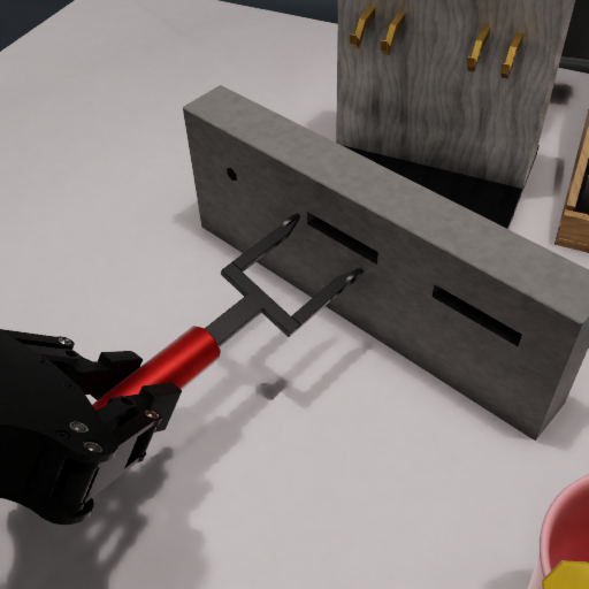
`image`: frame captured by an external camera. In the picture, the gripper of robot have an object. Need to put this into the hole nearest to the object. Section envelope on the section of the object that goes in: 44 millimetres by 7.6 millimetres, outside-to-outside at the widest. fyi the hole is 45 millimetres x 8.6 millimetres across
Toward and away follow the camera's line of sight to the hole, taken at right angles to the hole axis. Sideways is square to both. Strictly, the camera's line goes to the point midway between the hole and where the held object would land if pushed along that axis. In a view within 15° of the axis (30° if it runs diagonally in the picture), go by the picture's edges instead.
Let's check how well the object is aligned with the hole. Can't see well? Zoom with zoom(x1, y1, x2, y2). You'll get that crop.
zoom(180, 60, 500, 380)
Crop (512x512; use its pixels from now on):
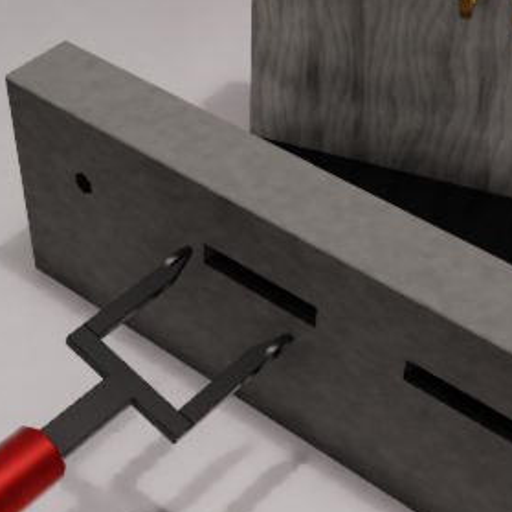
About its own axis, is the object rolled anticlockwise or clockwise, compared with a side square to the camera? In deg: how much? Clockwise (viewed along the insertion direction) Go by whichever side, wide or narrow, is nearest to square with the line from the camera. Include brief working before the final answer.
Across its leading end, its midline runs from [188, 247] to [293, 339]
Square to the camera, that would run from [194, 236] to [284, 349]
So it's rolled about 18° anticlockwise
So: 18° anticlockwise
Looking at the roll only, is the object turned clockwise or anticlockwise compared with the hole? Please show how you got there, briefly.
Across its leading end, its midline runs from [188, 247] to [293, 339]
Matched to the hole, that would run from [186, 261] to [296, 325]
So it's rolled about 16° clockwise
So: Clockwise
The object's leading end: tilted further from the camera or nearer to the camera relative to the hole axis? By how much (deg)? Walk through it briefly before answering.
Leading end at [239, 292]
50 mm back along its center line: [126, 384]
If it were straight, that would be at [126, 385]
The difference has a component of 0.9 px nearer to the camera
At about 1.59 px/mm, that's 0.9 / 1.59 = 0.6 mm
Its rear end leans asin(0.6 / 50) = 1° that way, so its leading end points further from the camera
So: 1° further
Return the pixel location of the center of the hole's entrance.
[258, 284]
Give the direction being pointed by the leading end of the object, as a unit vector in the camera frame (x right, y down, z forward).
[0.67, -0.55, 0.50]
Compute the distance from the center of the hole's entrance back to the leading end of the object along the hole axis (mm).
6.6
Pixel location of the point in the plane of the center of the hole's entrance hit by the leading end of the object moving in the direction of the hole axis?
[253, 281]
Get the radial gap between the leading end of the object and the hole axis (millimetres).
1.8
